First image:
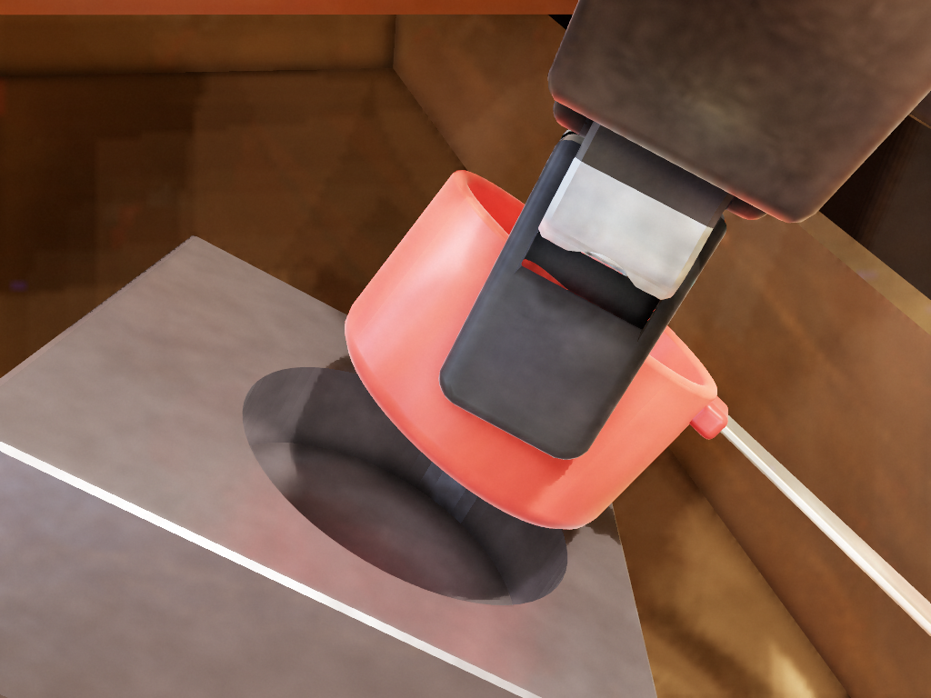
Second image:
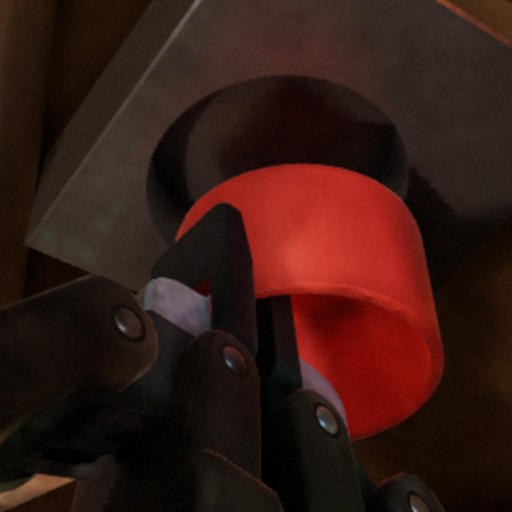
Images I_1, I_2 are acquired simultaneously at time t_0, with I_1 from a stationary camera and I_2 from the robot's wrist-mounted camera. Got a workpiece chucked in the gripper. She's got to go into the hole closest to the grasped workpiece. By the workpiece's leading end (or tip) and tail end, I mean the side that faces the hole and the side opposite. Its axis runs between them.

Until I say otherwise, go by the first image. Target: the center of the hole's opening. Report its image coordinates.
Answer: x=412, y=472
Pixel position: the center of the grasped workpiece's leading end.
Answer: x=464, y=420
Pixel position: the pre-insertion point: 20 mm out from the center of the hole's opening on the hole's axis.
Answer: x=473, y=370
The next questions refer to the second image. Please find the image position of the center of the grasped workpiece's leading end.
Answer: x=298, y=241
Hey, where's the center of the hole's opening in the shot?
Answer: x=279, y=187
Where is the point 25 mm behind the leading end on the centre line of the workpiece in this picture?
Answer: x=301, y=346
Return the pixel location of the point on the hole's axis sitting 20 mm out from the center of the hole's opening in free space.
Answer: x=287, y=251
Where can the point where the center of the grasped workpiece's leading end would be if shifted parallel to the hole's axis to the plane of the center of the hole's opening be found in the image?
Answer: x=294, y=213
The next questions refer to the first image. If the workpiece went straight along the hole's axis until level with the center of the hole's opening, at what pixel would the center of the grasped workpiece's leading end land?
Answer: x=437, y=464
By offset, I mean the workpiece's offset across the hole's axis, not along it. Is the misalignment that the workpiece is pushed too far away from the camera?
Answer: Yes
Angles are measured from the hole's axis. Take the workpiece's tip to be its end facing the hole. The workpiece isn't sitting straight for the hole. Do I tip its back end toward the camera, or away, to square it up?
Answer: Toward
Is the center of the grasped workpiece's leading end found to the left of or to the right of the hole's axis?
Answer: right
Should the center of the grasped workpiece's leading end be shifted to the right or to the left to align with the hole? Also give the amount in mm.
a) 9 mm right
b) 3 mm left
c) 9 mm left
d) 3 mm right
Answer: b
